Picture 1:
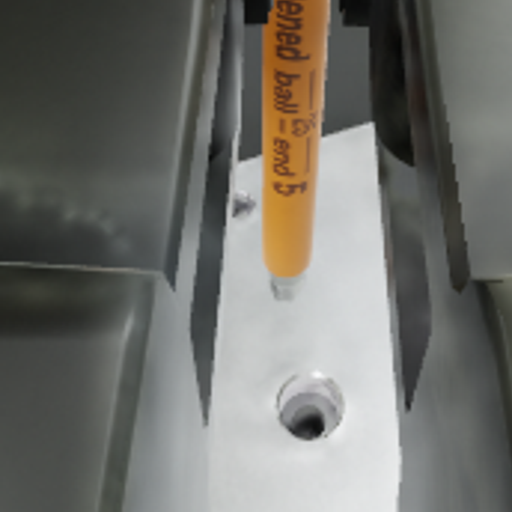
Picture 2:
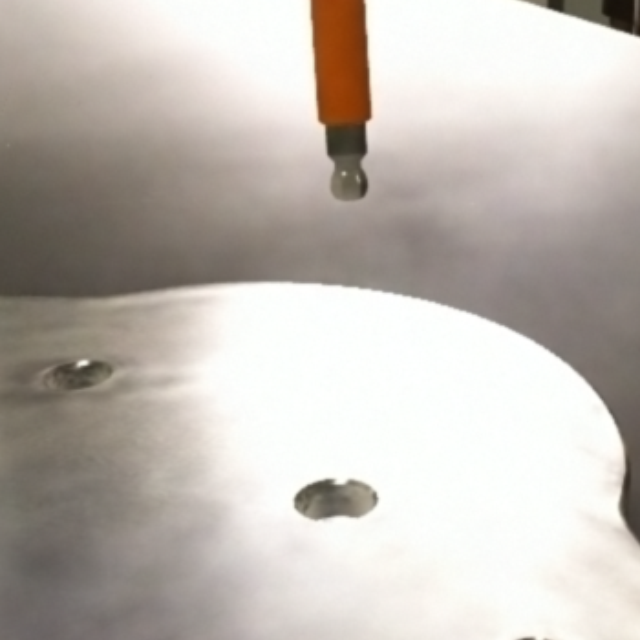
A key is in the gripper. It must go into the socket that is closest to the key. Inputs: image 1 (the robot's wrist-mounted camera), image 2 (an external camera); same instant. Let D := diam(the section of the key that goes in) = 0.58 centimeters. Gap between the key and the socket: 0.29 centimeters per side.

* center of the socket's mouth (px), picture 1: x=310, y=405
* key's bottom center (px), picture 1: x=286, y=290
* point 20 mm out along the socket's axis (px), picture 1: x=314, y=349
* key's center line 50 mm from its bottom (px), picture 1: x=292, y=102
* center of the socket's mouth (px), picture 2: x=335, y=499
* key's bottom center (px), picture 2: x=349, y=198
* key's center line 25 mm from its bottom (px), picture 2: x=339, y=22
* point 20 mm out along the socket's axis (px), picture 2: x=329, y=381
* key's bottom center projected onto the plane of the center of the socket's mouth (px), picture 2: x=362, y=479
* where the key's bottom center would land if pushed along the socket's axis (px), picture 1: x=280, y=431

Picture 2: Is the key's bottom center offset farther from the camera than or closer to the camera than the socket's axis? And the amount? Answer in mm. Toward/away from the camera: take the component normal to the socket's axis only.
farther, 6 mm

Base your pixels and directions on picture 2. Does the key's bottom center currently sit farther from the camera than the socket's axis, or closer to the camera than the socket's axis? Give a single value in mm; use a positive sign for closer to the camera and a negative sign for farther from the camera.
-6

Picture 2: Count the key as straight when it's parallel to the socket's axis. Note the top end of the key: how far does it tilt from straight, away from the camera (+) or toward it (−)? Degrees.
5°

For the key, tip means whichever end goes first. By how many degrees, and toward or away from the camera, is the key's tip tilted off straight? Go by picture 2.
5 degrees, toward the camera.

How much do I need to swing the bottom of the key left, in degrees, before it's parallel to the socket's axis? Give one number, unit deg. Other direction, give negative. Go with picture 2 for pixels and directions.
1
